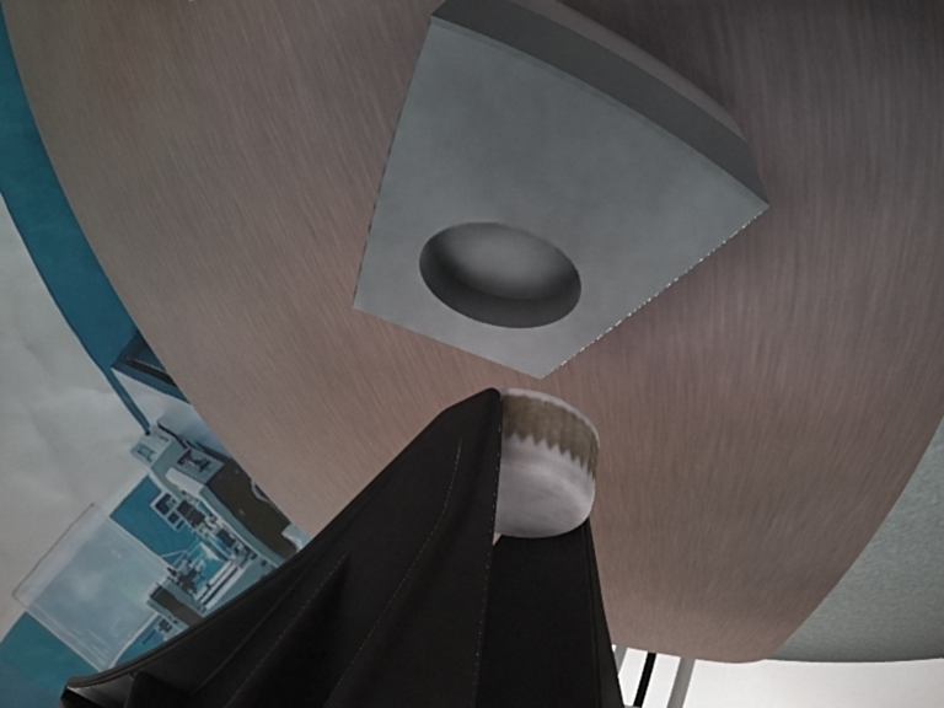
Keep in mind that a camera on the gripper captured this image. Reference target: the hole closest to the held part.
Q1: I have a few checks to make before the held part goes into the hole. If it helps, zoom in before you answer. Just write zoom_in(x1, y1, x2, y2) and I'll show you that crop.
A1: zoom_in(270, 50, 790, 570)
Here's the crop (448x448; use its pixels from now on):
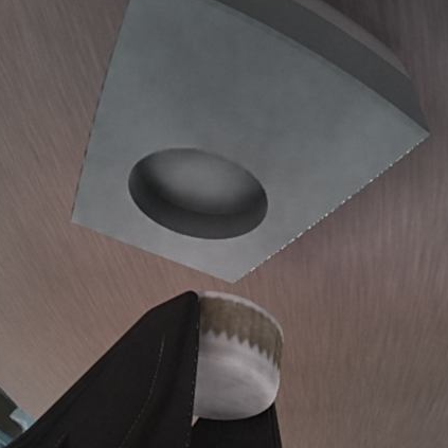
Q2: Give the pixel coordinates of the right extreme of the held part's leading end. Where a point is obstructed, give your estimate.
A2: (280, 349)
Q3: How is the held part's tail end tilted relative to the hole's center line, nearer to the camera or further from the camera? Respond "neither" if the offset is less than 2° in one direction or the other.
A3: Nearer
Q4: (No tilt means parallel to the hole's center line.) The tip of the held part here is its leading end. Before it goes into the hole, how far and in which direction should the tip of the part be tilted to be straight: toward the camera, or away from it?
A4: 18° toward the camera
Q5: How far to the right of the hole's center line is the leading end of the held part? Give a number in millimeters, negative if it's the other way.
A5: 11.9
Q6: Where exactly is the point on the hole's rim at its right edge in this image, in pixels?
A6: (266, 214)
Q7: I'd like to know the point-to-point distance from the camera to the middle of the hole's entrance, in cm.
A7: 9.7 cm
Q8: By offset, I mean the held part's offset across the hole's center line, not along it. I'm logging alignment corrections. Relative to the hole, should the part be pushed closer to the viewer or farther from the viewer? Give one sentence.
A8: It should be pushed closer to the viewer.
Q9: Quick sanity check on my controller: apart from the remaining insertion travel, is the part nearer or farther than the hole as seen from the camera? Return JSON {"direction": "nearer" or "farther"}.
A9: {"direction": "farther"}
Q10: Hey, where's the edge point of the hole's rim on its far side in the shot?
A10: (192, 237)
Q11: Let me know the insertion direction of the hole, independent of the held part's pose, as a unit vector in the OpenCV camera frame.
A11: [0.23, -0.86, 0.46]
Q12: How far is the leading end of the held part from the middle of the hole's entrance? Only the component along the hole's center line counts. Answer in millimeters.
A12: 31.1 mm
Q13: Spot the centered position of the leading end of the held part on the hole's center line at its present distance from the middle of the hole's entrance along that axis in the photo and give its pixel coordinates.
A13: (167, 313)
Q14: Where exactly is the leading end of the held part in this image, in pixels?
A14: (217, 335)
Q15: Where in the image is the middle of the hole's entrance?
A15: (196, 199)
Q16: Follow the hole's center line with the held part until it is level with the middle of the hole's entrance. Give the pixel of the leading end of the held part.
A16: (238, 225)
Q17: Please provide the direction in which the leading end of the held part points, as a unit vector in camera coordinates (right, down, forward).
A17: [0.23, -0.67, 0.70]
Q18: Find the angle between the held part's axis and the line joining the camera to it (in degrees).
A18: 54°
